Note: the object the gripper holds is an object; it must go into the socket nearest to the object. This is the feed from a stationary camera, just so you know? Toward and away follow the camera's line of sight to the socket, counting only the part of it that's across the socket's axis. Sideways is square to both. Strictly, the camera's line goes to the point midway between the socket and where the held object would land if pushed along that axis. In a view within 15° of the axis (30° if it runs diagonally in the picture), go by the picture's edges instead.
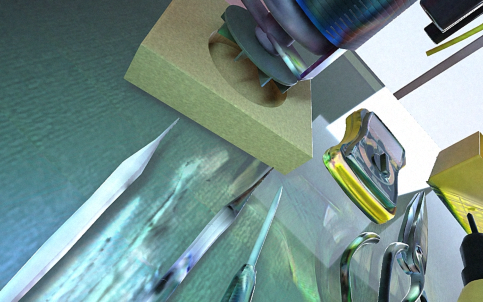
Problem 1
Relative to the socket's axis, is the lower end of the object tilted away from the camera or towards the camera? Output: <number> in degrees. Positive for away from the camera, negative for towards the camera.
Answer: -6
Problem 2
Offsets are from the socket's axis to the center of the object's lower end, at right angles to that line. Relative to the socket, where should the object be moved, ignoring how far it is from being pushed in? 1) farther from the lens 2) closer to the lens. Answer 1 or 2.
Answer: 2
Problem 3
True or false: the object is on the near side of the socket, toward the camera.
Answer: False
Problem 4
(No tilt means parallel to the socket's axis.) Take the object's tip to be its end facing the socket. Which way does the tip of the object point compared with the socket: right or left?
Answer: Left
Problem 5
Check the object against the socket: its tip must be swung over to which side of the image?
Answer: Right
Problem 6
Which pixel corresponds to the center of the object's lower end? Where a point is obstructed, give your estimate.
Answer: (255, 54)
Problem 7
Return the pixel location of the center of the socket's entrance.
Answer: (250, 66)
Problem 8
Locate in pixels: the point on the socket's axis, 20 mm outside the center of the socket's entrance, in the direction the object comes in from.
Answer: (269, 46)
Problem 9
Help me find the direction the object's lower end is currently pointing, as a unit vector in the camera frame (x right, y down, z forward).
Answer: [-0.65, 0.50, 0.57]
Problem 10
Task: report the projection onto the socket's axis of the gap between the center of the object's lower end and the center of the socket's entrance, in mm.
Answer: 6 mm
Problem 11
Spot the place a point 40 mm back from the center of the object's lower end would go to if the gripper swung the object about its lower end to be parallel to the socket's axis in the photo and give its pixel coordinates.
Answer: (296, 7)
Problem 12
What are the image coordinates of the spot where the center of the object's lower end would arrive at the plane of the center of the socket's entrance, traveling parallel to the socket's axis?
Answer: (249, 61)
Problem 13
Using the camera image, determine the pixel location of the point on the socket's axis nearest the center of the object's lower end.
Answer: (256, 60)
